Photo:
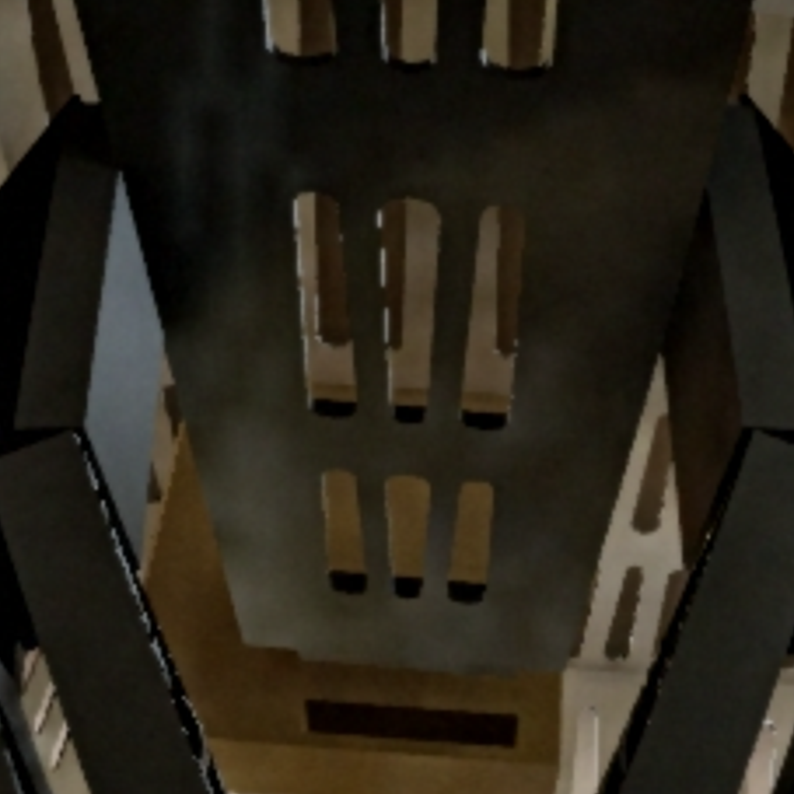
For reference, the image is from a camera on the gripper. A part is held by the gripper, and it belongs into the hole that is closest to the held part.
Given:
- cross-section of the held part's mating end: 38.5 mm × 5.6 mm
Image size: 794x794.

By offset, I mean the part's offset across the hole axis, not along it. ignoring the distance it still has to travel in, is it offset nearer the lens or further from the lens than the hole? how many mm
further from the lens, 5 mm
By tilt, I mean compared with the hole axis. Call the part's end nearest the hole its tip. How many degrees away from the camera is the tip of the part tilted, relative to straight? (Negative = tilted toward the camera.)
11°
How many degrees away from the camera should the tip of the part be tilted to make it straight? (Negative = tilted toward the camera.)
-11°
